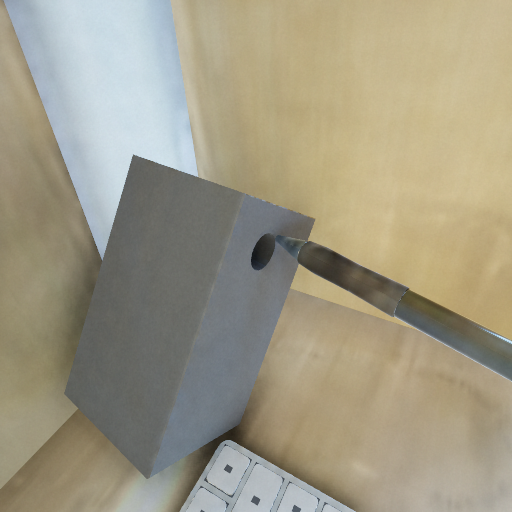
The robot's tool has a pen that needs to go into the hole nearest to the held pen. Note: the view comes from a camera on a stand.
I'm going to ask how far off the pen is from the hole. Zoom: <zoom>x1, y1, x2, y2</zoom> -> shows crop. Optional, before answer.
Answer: <zoom>230, 150, 380, 300</zoom>
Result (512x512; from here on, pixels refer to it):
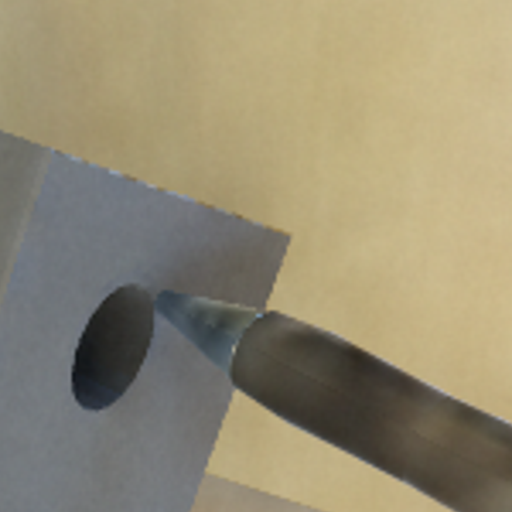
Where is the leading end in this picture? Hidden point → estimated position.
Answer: (160, 299)
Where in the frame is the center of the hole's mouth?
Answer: (114, 348)
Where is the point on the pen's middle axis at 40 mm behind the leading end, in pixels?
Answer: (487, 468)
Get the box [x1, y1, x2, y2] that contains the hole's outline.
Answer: [72, 283, 154, 411]
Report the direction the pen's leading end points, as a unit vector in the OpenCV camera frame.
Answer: [-0.74, -0.43, 0.52]
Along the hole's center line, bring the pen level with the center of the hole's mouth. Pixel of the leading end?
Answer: (145, 293)
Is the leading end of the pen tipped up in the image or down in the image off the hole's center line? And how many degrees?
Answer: up, 5°
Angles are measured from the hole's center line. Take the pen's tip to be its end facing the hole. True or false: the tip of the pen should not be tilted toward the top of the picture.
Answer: True
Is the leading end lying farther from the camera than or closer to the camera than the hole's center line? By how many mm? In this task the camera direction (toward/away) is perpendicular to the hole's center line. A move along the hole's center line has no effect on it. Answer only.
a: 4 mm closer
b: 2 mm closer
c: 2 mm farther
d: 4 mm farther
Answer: c
